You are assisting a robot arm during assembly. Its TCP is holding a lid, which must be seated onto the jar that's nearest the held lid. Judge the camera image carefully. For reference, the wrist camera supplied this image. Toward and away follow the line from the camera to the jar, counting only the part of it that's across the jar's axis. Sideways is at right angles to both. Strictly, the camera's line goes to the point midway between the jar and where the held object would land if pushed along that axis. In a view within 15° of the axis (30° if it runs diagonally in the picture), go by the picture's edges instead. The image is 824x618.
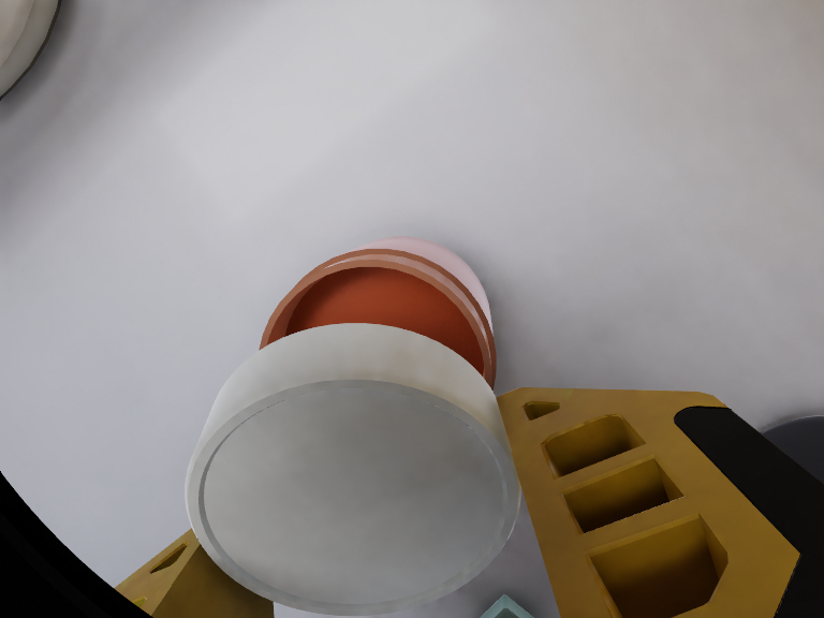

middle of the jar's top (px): (372, 378)
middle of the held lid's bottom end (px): (358, 449)
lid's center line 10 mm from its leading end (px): (356, 490)
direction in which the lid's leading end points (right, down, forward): [-0.04, -0.47, 0.88]
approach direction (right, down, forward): [0.10, -0.19, 0.98]
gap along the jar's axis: 13 mm
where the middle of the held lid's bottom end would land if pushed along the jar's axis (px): (371, 422)
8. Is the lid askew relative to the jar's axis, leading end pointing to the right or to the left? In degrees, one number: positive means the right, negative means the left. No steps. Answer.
-15
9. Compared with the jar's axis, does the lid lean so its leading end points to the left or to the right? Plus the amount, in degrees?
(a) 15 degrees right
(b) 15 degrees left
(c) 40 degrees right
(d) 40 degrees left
b
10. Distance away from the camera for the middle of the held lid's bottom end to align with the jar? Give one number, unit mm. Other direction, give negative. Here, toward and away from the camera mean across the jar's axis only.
-9
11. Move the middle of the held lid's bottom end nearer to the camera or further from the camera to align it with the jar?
nearer
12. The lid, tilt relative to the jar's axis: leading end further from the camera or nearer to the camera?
nearer
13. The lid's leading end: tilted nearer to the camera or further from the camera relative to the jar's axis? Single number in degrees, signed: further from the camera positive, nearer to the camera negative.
-12
